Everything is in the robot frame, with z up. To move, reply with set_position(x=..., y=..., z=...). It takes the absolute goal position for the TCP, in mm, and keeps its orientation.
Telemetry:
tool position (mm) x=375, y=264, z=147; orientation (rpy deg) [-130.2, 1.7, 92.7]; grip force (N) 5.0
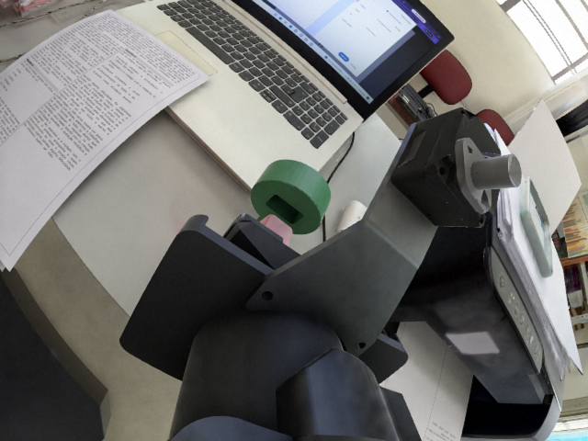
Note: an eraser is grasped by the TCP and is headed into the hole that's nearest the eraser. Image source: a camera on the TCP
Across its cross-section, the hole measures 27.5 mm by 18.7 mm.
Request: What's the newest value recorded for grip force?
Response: 5.0 N
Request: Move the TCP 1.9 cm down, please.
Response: set_position(x=375, y=264, z=128)
